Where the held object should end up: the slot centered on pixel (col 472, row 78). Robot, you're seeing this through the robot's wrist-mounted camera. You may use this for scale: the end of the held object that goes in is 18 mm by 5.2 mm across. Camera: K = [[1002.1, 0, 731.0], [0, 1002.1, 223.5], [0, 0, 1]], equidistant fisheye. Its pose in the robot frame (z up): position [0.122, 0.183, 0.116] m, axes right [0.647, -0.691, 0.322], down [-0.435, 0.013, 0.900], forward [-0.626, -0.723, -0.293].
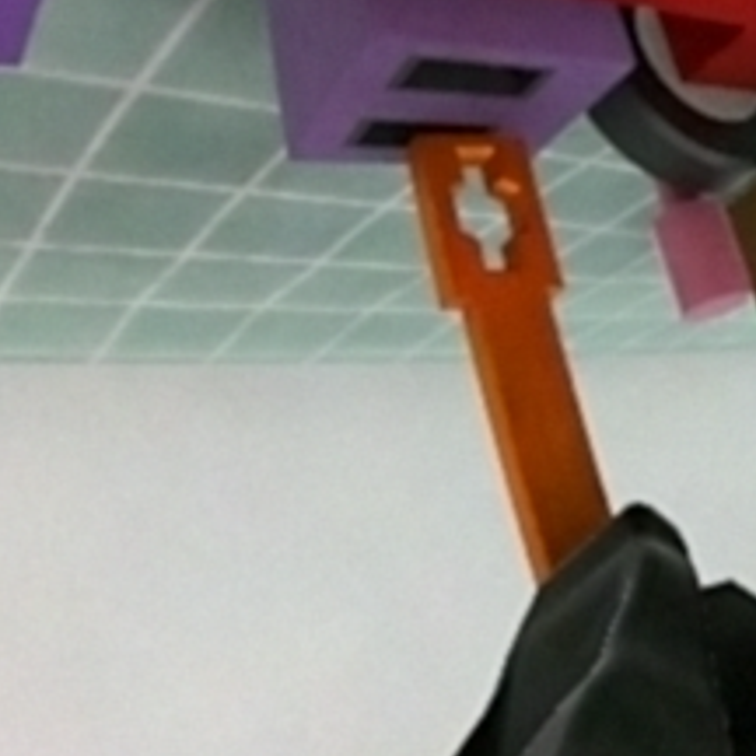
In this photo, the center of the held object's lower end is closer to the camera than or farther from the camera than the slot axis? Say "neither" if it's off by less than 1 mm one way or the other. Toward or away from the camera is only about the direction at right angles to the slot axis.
Farther
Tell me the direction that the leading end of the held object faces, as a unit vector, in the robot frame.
[0.00, -0.02, -1.00]
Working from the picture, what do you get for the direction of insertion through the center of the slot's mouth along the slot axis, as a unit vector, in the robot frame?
[0.00, 0.00, -1.00]
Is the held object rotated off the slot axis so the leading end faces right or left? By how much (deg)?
Right, 1 deg
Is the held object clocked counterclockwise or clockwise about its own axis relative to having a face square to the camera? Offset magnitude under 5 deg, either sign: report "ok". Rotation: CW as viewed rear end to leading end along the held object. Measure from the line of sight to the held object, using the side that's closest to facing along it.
Clockwise
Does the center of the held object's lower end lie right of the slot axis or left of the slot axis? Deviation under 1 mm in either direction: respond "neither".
Left
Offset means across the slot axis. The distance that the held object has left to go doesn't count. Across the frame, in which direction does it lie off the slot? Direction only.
left
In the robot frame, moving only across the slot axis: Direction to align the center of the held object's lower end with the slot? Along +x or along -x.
+x
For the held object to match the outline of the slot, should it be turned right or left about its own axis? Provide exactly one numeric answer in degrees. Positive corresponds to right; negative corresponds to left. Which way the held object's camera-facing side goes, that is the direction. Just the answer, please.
+5
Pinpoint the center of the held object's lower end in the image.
(465, 143)
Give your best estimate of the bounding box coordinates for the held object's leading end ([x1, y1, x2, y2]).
[403, 133, 525, 152]
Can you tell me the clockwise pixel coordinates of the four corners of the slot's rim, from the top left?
(420, 58), (545, 70), (519, 97), (397, 88)
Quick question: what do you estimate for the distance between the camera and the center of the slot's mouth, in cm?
13.9 cm
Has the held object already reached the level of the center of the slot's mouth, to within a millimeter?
No
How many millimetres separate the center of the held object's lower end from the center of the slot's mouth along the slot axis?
2.9 mm
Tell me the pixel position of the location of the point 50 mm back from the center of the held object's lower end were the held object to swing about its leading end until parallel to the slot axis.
(558, 473)
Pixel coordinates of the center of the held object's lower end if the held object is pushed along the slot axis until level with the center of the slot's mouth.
(461, 126)
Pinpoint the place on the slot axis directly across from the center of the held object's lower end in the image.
(477, 96)
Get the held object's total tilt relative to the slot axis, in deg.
1 deg
